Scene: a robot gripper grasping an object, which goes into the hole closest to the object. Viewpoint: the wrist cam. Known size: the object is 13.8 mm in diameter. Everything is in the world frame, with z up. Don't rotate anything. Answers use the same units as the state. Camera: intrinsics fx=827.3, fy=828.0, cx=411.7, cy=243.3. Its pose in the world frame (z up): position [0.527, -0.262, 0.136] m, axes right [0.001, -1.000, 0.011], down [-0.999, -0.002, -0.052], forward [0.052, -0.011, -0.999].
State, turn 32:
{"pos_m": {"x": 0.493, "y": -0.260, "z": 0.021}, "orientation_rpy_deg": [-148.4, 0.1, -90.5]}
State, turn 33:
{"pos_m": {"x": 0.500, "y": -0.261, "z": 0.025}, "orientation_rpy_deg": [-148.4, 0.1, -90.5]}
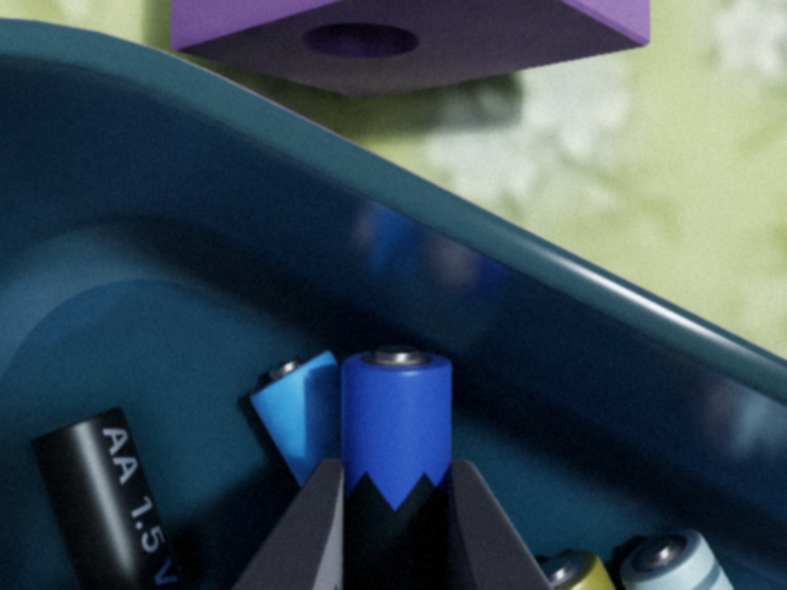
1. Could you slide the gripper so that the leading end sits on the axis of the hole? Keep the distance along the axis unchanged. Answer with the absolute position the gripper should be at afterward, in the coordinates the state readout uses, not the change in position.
{"x": 0.500, "y": -0.256, "z": 0.028}
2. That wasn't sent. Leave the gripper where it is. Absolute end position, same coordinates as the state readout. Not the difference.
{"x": 0.500, "y": -0.261, "z": 0.025}
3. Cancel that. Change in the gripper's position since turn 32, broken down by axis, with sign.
{"x": 0.007, "y": -0.001, "z": 0.004}
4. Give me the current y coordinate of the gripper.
-0.261 m
